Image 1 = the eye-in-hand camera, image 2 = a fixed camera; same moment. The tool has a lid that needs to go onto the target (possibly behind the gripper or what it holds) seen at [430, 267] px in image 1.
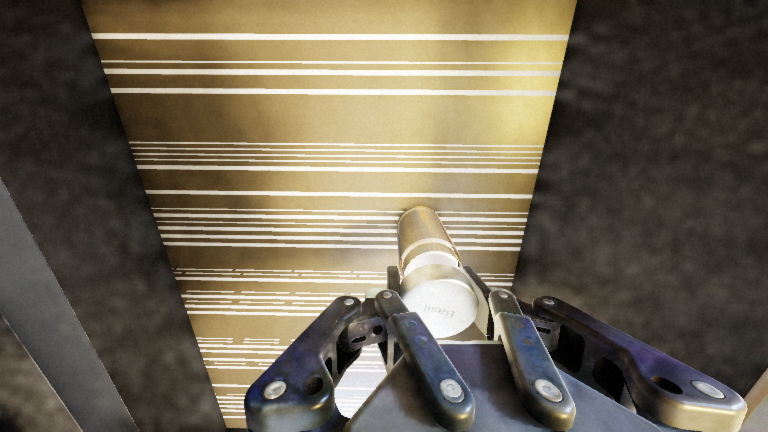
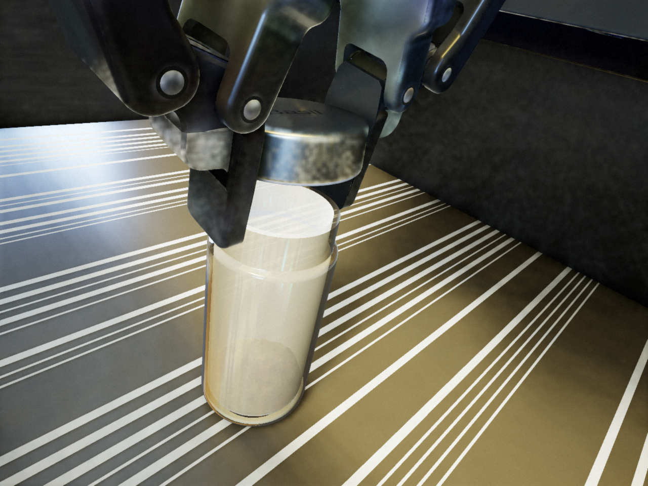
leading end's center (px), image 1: (434, 293)
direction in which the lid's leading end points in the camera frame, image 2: [-0.12, 0.86, 0.49]
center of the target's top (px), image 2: (275, 236)
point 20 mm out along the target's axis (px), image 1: (435, 285)
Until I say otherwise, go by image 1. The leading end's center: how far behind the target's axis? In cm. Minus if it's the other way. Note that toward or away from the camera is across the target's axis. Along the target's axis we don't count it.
0.02
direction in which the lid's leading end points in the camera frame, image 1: [0.00, -0.42, 0.91]
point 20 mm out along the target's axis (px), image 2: (283, 181)
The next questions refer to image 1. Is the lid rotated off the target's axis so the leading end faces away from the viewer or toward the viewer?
toward
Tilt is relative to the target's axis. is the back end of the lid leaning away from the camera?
yes
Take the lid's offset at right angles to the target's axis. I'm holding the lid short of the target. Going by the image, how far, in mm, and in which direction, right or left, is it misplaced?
2.4 mm, left
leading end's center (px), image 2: (290, 158)
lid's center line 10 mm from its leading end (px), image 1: (437, 306)
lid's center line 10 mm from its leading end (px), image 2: (292, 125)
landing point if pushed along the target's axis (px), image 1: (427, 268)
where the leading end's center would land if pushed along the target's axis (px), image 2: (278, 233)
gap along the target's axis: 2.70 cm
